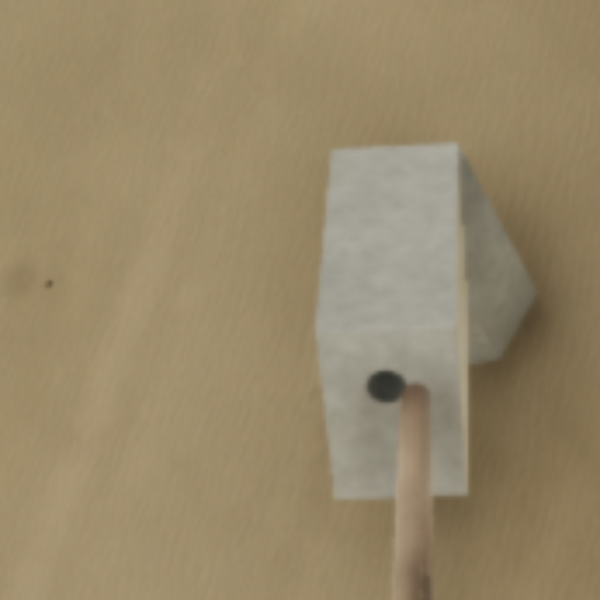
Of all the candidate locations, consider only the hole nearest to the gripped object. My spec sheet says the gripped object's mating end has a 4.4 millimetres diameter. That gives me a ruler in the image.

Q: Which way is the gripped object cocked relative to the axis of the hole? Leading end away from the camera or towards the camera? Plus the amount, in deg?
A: 7.4° away
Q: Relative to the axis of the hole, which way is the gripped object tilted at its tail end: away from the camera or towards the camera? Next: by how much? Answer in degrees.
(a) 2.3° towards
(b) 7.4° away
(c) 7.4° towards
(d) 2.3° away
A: c
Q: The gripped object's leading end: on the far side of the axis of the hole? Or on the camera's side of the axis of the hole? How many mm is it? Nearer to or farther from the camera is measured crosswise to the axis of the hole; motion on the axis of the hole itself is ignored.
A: 0 mm
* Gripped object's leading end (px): (415, 393)
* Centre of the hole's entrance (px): (386, 386)
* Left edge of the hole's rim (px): (365, 385)
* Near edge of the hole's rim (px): (387, 370)
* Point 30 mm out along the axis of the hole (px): (379, 537)
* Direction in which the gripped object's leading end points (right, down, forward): [0.02, -0.54, 0.84]
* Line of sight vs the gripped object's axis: 30.5°
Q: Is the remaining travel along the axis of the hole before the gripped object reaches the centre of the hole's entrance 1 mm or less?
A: Yes
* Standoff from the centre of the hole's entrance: 1 mm
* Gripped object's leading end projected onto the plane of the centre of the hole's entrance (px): (415, 390)
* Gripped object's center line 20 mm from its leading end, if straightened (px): (412, 490)
